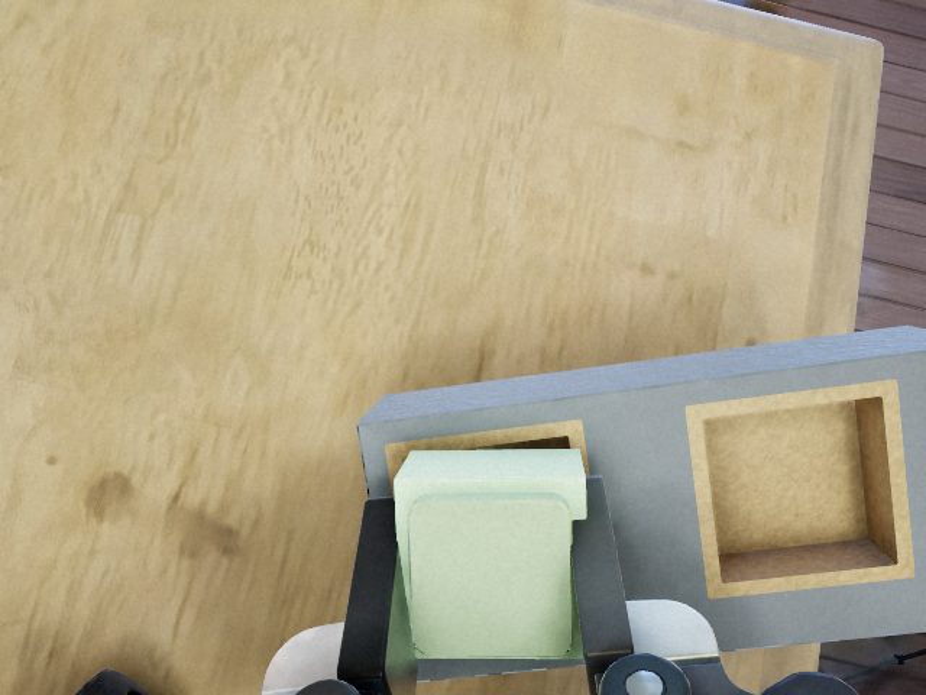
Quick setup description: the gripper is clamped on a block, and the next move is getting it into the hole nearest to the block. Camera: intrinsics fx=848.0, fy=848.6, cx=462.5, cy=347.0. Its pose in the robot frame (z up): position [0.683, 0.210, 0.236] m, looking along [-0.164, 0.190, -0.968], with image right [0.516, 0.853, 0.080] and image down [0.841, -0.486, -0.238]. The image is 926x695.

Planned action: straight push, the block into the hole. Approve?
No. Turn the block 6° counterclockwise, as seen from its rear end. Then slide it straight in.
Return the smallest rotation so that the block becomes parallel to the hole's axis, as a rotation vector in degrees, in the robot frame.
[0, 0, 0]
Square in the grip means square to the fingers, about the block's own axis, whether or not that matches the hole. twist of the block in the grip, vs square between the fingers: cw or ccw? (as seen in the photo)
cw
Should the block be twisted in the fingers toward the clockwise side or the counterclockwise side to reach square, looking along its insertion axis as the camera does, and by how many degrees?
the counterclockwise side, 6 degrees
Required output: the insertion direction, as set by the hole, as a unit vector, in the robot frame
[-0.23, 0.32, -0.92]
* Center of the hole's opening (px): (496, 527)
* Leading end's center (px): (496, 531)
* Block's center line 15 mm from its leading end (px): (493, 560)
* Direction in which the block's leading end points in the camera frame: [0.08, -0.12, 0.99]
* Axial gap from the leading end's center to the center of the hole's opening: 2.8 mm
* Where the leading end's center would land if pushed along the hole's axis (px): (497, 526)
